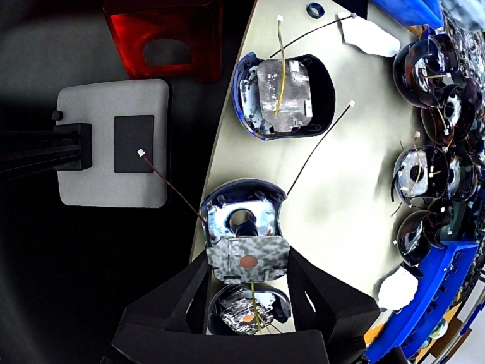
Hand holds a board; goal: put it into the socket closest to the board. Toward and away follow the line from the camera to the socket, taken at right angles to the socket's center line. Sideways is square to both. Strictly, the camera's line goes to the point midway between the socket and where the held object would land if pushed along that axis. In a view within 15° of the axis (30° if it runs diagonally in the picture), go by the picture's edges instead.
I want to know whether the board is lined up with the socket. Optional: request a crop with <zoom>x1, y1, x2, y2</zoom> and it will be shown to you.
<zoom>180, 170, 290, 280</zoom>
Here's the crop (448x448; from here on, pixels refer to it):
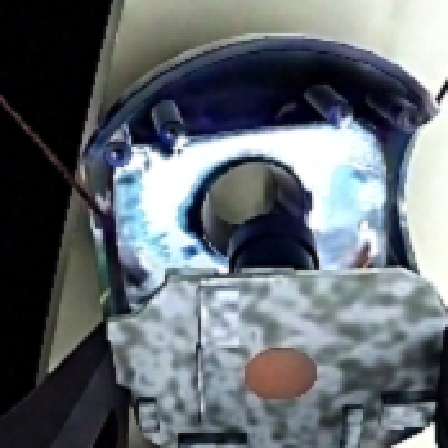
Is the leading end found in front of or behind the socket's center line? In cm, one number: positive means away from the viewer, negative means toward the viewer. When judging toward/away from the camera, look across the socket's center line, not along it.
-0.56
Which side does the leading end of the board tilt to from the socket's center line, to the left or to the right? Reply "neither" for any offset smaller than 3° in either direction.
Right
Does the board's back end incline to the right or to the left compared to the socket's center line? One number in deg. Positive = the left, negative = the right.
14
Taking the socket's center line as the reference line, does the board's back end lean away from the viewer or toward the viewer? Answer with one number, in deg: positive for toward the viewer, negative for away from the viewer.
-6
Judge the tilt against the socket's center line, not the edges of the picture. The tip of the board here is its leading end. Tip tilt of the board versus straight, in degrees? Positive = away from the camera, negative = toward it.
-6°
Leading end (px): (272, 248)
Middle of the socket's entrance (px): (255, 214)
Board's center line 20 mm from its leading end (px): (277, 318)
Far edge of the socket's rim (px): (278, 257)
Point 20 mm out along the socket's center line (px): (276, 253)
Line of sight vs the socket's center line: 25°
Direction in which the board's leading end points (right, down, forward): [-0.02, -0.39, 0.92]
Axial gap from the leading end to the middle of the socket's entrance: 2.83 cm
